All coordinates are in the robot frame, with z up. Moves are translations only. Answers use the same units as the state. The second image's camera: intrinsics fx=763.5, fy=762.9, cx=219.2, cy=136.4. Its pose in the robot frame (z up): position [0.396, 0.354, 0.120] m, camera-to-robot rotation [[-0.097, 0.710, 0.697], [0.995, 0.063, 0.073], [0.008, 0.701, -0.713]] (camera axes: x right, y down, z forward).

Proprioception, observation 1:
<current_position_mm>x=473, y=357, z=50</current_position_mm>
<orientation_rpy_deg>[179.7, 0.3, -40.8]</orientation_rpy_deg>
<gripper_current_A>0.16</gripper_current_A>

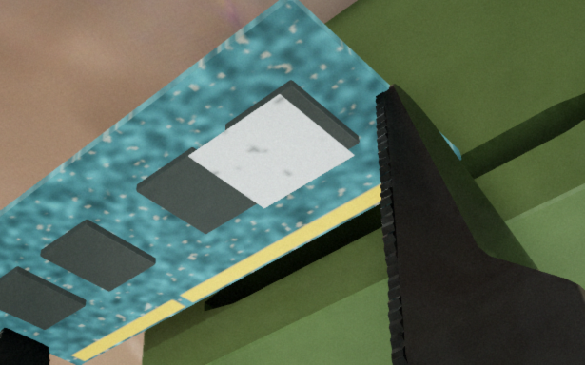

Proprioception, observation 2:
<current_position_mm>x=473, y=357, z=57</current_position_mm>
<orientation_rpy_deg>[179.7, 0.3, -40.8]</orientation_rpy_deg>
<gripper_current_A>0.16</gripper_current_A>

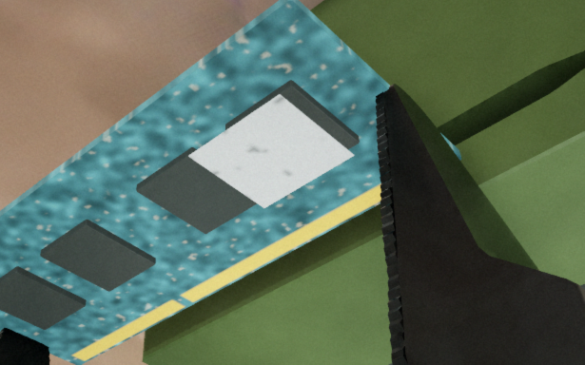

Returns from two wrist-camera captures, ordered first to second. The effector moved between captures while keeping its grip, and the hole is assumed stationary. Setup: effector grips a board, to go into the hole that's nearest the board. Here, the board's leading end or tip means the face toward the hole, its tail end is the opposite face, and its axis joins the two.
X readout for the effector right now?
473
